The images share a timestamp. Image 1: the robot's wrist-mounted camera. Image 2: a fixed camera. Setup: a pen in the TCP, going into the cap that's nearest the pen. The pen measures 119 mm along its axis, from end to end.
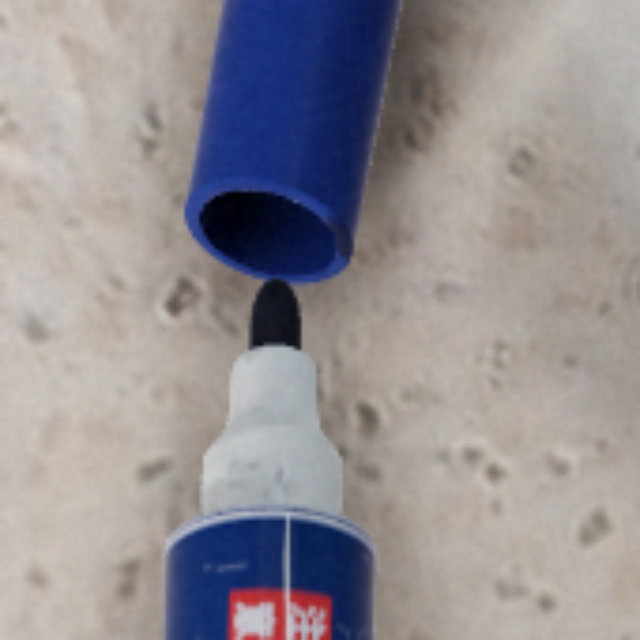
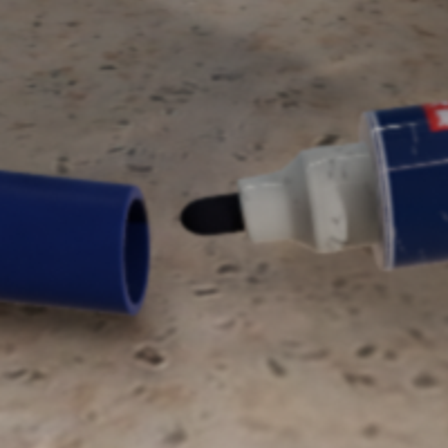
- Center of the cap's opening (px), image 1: [268, 236]
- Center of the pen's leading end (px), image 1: [276, 281]
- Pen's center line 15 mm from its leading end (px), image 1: [272, 454]
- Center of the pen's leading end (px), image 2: [180, 220]
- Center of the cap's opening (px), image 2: [136, 252]
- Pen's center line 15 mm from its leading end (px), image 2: [301, 203]
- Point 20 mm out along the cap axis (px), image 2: [297, 269]
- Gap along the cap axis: 5.3 mm
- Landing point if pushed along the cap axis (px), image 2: [135, 215]
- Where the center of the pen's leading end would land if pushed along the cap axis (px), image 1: [289, 214]
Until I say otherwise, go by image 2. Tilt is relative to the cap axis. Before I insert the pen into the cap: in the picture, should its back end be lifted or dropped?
Dropped
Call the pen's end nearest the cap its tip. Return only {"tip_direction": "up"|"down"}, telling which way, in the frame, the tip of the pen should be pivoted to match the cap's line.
{"tip_direction": "up"}
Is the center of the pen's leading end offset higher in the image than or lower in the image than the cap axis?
Higher
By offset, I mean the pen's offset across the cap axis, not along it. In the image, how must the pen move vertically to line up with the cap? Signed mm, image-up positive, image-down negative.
-4.3 mm
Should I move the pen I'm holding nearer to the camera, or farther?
I should move it farther.
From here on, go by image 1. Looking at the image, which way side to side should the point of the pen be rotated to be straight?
Right
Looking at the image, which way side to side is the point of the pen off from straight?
Left
